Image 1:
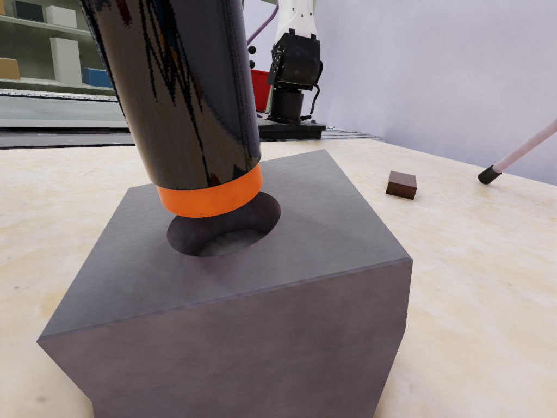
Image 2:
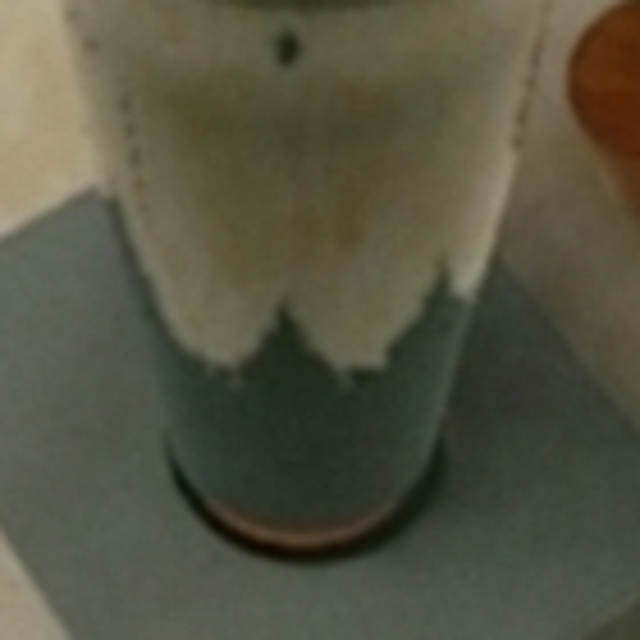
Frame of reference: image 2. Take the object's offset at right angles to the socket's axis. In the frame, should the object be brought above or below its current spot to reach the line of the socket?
Above
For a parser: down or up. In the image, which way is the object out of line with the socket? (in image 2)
down
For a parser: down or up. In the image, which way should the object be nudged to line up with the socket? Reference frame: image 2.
up
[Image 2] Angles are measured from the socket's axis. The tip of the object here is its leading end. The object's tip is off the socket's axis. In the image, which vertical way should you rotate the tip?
Up
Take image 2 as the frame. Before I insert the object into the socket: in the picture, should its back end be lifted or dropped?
Dropped
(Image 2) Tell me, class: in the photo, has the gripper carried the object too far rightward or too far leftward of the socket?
It has carried it too far leftward.
